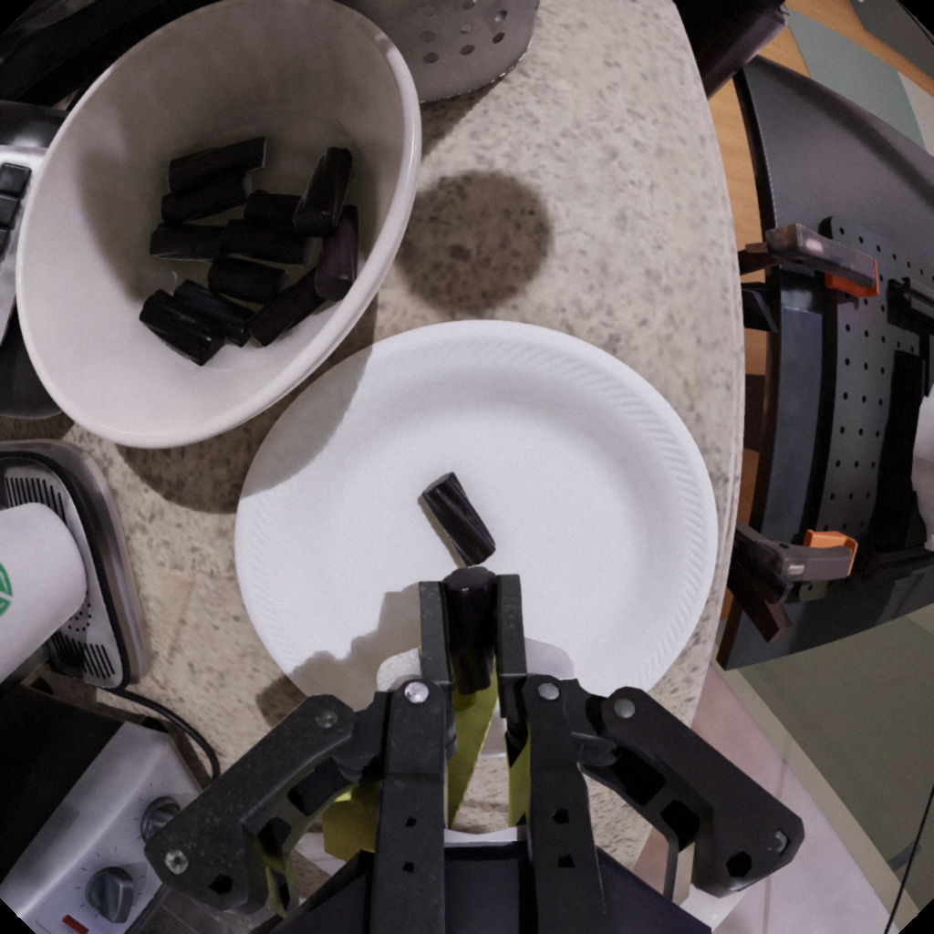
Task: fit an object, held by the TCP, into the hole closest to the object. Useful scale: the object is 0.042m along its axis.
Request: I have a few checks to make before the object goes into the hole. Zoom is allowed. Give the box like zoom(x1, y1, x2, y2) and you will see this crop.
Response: zoom(350, 550, 550, 750)
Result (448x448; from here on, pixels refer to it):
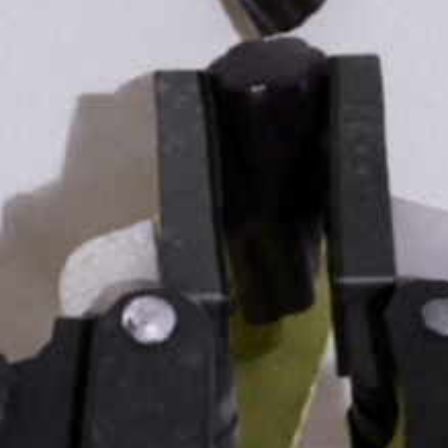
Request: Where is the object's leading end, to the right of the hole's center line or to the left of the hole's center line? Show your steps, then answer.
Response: Leading end at (268, 296), hole at (225, 321)
Gap along the axis ≈ 5.8 mm
Pushed straight in, it lands at (261, 323)
Its miss has a component of 35.6 px right
Scale that way ≈ 6.54 px/mm
Offset = 35.6 / 6.54 = 5.4 mm
Answer: Right
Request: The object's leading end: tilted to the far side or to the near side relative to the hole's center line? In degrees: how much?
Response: 2 degrees to the far side
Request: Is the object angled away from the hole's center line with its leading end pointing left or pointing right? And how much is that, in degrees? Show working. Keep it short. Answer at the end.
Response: Leading end at (268, 296)
30 mm back along its center line: (262, 132)
If it were straight, that would be at (309, 134)
The difference has a component of 46.5 px left
At about 7.32 px/mm, that's 46.5 / 7.32 = 6.4 mm
Its tail end leans asin(6.4 / 30) = 12° that way, so its leading end points right
Answer: 12 degrees right
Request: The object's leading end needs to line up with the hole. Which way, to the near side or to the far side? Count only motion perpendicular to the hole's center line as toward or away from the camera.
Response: Near side
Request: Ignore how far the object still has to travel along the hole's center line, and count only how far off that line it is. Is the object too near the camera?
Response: No
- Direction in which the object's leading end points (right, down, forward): [0.03, 0.98, 0.22]
